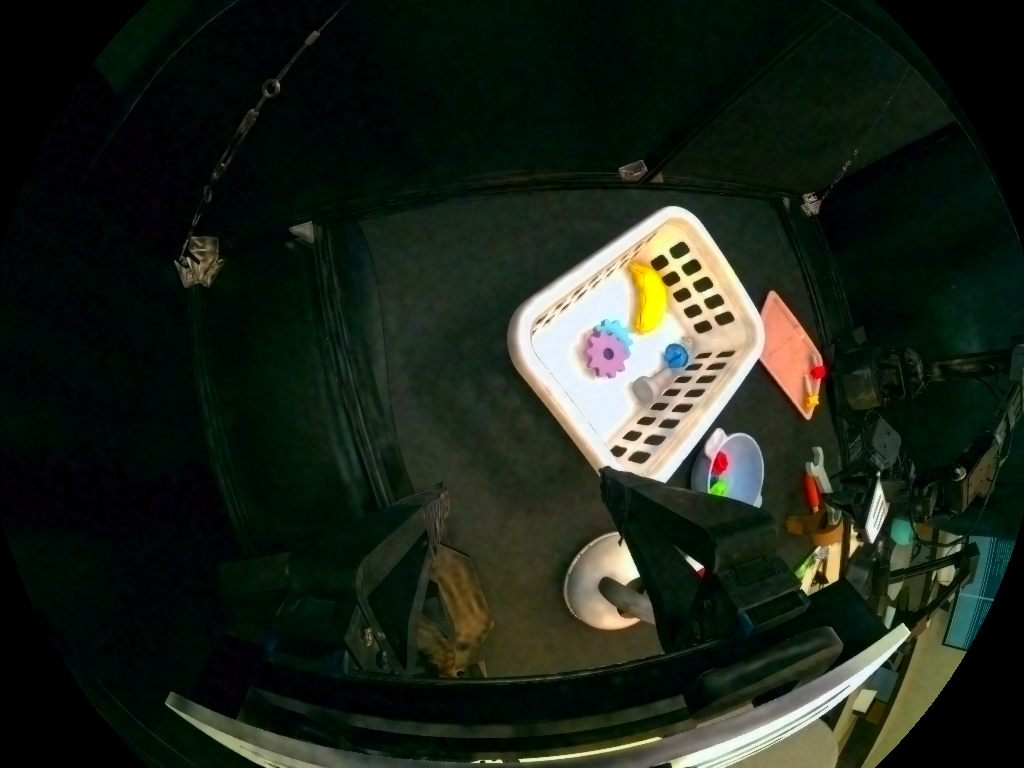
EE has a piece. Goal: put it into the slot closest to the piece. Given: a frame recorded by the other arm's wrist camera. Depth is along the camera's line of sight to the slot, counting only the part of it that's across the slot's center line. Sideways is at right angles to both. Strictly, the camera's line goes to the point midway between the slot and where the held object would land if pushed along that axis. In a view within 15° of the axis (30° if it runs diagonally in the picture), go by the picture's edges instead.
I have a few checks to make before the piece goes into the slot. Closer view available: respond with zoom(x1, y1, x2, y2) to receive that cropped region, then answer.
zoom(770, 440, 880, 550)
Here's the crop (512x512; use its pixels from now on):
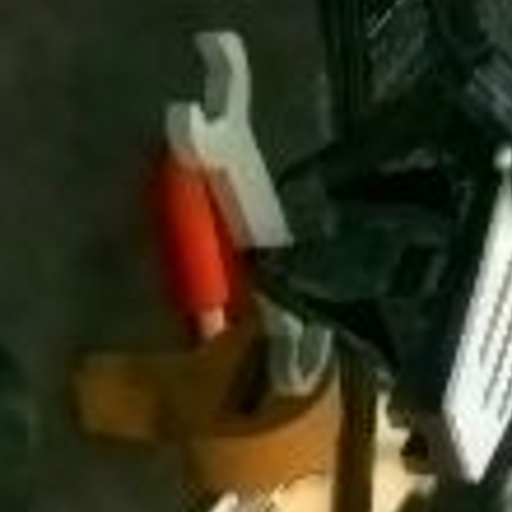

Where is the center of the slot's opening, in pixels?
(253, 375)

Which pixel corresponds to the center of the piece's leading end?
(311, 370)

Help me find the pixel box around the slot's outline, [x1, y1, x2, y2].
[218, 338, 287, 414]

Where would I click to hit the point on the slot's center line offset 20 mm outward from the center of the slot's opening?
(248, 334)

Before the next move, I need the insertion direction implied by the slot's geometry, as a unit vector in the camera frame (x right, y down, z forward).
[0.45, 0.89, 0.03]

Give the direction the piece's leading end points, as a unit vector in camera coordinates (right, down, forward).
[0.67, 0.74, 0.07]

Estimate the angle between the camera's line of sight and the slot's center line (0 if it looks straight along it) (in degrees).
51 degrees

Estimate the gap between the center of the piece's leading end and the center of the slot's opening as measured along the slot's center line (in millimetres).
7.1 mm

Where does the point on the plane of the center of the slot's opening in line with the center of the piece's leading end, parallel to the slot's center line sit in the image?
(313, 385)

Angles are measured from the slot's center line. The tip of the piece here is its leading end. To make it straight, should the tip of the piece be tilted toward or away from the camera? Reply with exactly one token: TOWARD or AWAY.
TOWARD

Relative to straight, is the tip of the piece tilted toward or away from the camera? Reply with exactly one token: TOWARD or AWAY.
AWAY

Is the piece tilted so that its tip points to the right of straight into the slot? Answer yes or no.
yes

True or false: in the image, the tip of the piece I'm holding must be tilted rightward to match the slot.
False

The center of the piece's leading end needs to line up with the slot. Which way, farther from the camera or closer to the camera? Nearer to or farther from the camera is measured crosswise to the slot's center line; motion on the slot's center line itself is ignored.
Farther
